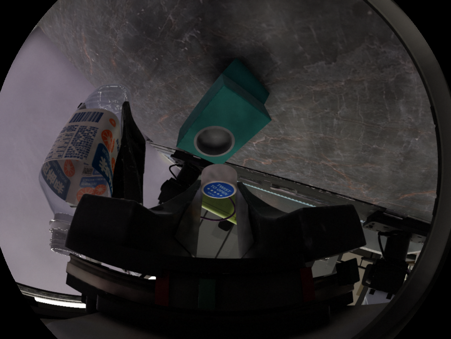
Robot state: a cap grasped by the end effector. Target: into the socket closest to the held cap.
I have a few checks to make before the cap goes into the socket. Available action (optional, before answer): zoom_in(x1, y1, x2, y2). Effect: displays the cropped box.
zoom_in(160, 100, 280, 220)
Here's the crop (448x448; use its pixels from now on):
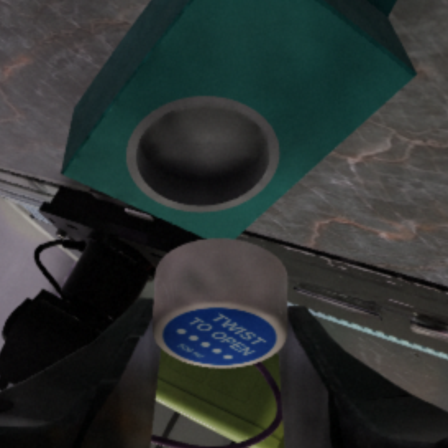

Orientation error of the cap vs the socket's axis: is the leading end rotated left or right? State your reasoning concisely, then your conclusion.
Leading end at (221,279)
10 mm back along its center line: (220,316)
If it were straight, that would be at (223,315)
The difference has a component of 3.5 px left
At about 4.49 px/mm, that's 3.5 / 4.49 = 0.8 mm
Its tail end leans asin(0.8 / 10) = 5° that way, so its leading end points right
Final answer: Right

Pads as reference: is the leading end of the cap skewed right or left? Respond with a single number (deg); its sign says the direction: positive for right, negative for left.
0

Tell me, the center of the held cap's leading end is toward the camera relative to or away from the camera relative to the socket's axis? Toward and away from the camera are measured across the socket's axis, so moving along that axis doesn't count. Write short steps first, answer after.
Leading end at (221,279), socket at (203,158)
Gap along the axis ≈ 29.8 mm
Pushed straight in, it lands at (215,189)
Its miss has a component of 31.3 px away from the camera
Scale that way ≈ 2.86 px/mm
Offset = 31.3 / 2.86 = 10.9 mm
Final answer: Away

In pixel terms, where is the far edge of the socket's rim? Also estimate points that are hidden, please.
(206,205)

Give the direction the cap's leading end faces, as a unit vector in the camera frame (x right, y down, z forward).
[0.00, -0.80, 0.60]

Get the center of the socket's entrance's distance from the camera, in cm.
15.4 cm

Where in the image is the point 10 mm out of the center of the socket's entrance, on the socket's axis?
(204,186)

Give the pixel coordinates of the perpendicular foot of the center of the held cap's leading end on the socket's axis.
(207,250)
